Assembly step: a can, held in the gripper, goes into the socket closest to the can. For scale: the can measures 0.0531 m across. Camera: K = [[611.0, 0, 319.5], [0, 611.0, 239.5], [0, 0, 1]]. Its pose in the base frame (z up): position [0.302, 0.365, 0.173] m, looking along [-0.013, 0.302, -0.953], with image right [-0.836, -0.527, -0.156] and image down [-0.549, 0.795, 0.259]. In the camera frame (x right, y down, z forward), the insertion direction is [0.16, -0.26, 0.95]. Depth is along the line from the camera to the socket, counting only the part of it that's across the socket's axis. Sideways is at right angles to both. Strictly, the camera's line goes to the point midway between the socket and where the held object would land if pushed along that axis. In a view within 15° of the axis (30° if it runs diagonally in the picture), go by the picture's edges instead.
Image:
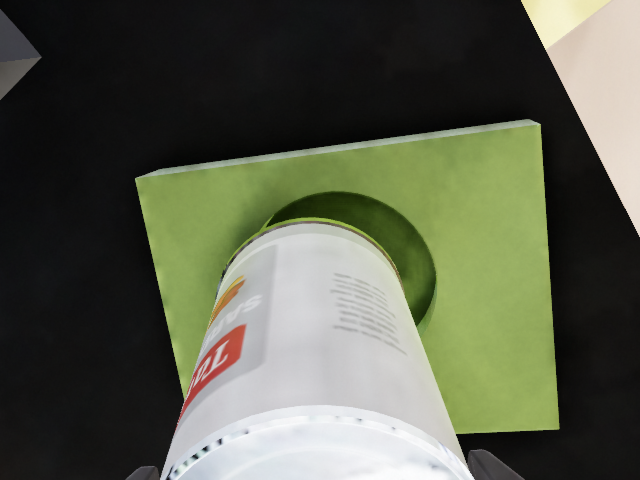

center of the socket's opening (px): x=338, y=286
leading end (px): x=310, y=307
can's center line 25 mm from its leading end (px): x=311, y=352
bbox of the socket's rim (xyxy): [244, 191, 436, 374]
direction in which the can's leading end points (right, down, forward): [-0.03, -0.34, 0.94]
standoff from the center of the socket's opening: 5 mm
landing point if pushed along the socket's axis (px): x=313, y=300
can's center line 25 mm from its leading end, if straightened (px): x=293, y=344

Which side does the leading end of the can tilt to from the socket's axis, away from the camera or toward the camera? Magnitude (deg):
0 degrees

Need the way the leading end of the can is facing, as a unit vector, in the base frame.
[0.19, 0.03, -0.98]

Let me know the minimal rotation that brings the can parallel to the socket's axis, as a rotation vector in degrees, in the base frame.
[-2, 11, 0]

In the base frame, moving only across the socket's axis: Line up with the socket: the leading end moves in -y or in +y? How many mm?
8 mm -y

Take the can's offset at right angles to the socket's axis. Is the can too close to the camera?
No.

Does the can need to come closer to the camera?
Yes.

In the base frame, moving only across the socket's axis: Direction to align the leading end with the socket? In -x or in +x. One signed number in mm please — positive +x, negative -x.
-4

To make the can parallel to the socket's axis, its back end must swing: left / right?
left
